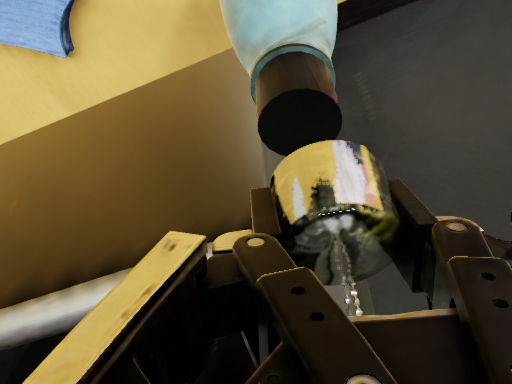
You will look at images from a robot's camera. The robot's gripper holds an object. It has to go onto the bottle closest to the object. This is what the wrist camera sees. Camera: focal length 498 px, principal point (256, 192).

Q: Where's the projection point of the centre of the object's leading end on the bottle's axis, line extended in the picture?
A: (311, 186)
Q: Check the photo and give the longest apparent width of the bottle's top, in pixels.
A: 85 px
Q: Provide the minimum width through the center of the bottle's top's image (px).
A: 68 px
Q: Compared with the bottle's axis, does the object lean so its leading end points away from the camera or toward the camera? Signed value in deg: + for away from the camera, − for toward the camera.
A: -2
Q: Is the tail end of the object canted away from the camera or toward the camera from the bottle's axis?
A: away
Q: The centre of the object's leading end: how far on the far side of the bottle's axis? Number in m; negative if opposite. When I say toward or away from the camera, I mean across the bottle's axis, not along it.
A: -0.0002
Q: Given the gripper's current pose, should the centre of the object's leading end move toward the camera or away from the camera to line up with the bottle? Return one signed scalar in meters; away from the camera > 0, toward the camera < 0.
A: 0.0002
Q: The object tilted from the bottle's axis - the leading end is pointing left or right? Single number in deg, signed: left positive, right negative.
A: -1
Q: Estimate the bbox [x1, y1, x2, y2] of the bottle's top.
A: [257, 88, 342, 157]
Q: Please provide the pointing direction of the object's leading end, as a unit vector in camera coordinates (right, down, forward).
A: [-0.04, -0.72, 0.69]
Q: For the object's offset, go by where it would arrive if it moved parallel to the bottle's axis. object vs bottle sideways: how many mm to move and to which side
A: 5.5 mm, left
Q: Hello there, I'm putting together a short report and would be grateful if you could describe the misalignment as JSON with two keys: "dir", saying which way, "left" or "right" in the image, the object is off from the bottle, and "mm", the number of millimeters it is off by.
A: {"dir": "right", "mm": 5.5}
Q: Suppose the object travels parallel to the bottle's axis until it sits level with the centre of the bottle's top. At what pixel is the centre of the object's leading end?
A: (313, 121)
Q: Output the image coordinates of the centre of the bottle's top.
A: (300, 125)
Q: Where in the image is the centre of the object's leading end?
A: (326, 182)
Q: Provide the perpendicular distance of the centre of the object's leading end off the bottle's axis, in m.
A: 0.0055 m
